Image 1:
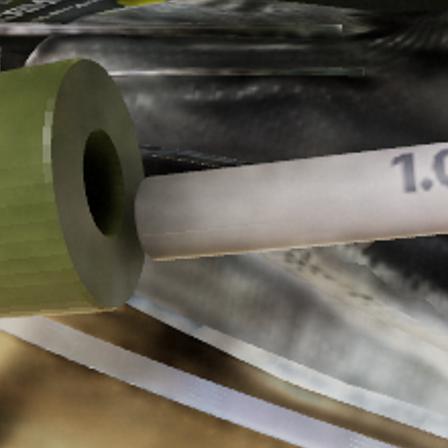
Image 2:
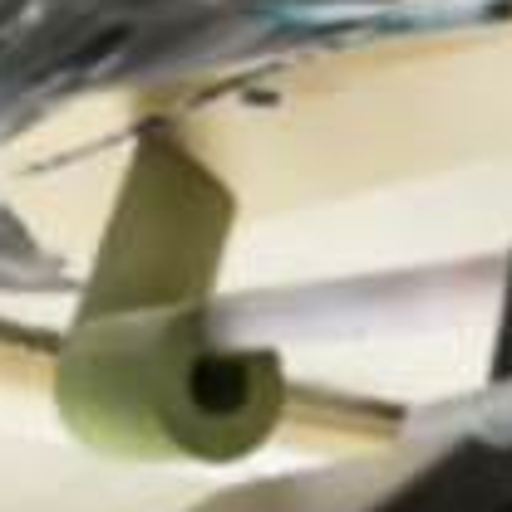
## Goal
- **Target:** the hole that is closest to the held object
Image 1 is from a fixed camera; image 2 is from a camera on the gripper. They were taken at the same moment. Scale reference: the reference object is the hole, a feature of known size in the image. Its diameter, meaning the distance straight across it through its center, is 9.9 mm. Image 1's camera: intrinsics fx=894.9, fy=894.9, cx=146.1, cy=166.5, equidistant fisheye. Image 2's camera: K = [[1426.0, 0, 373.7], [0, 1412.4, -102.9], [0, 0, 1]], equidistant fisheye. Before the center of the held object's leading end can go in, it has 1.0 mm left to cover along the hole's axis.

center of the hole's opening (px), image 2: [219, 383]
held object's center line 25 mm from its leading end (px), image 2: [344, 307]
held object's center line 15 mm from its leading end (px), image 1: [299, 203]
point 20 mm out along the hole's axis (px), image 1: [326, 154]
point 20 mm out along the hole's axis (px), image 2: [310, 377]
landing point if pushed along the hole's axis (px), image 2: [221, 322]
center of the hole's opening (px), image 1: [105, 182]

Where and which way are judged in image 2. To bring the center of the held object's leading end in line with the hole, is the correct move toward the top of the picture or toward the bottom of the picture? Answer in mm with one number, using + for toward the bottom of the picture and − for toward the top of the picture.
+8.5
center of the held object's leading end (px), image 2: [225, 321]

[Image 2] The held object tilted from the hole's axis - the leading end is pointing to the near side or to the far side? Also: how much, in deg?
1° to the near side
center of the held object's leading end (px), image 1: [148, 219]

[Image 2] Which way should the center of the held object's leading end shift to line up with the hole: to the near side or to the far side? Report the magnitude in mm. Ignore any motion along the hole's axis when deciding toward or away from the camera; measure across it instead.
1.4 mm to the near side

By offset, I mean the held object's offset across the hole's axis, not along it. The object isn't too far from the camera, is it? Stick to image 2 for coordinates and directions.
Yes, it is.
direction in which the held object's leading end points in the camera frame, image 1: [-0.94, 0.11, 0.32]
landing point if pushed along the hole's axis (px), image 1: [138, 220]
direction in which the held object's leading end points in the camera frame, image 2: [-0.67, 0.30, 0.68]

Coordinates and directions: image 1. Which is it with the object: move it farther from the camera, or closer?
Move it closer to the camera, 7.7 mm.

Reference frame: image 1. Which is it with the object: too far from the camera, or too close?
Too far from the camera, 7.7 mm.
